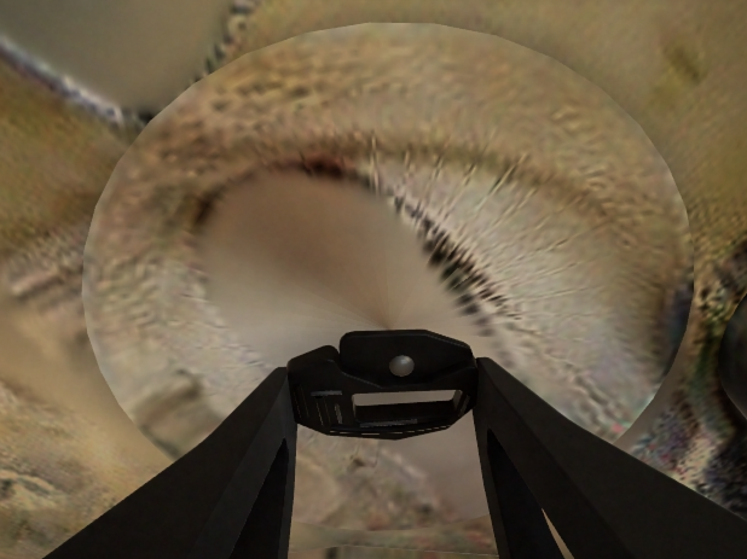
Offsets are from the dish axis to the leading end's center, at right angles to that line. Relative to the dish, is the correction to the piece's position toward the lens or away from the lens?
Away from the lens

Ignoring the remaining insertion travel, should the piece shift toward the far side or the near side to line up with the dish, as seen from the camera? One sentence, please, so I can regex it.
It should shift toward the far side.

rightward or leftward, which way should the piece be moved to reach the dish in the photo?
rightward

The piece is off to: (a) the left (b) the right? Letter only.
a

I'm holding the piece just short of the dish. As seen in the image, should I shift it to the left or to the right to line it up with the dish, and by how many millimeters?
To the right, 1.5 mm
